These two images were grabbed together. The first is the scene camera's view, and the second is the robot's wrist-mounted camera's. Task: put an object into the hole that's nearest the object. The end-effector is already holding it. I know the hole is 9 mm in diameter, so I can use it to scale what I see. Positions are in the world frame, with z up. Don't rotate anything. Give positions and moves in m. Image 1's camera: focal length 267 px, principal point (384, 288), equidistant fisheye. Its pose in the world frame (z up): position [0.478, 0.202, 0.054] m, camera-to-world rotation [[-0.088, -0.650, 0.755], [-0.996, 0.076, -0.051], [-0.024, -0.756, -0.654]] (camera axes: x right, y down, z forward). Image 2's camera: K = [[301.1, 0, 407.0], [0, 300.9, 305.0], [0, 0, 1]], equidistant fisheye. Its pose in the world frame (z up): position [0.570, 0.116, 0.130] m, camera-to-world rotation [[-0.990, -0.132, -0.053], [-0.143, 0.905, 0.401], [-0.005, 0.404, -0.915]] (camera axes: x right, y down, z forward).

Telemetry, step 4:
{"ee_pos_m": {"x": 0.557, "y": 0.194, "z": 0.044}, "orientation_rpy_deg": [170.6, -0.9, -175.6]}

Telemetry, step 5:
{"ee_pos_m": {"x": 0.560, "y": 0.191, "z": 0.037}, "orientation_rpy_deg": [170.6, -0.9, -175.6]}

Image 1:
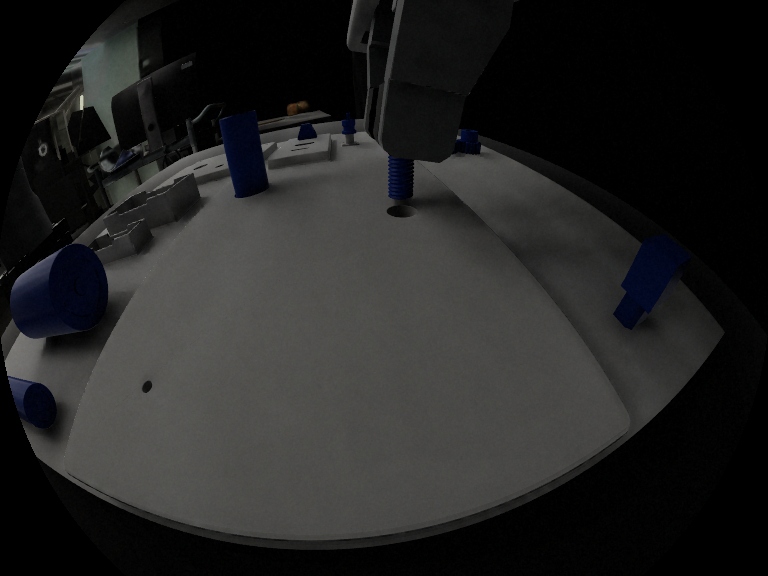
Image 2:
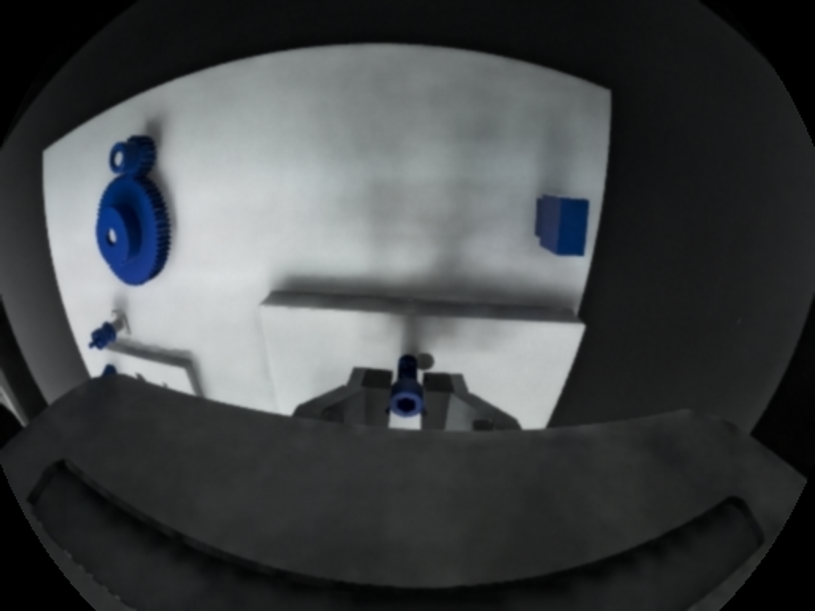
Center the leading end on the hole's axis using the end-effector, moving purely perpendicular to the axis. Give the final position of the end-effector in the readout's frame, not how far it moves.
{"x": 0.553, "y": 0.192, "z": 0.037}
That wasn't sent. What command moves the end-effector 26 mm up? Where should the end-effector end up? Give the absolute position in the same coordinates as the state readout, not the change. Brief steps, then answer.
Now at {"x": 0.560, "y": 0.191, "z": 0.037}
Move by {"x": 0.000, "y": 0.000, "z": 0.026}
x: 0.560 + 0.000 = 0.560
y: 0.191 + 0.000 = 0.191
z: 0.037 + 0.026 = 0.063
Answer: {"x": 0.560, "y": 0.191, "z": 0.063}
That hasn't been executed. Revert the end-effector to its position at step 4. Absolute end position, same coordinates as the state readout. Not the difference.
{"x": 0.557, "y": 0.194, "z": 0.044}
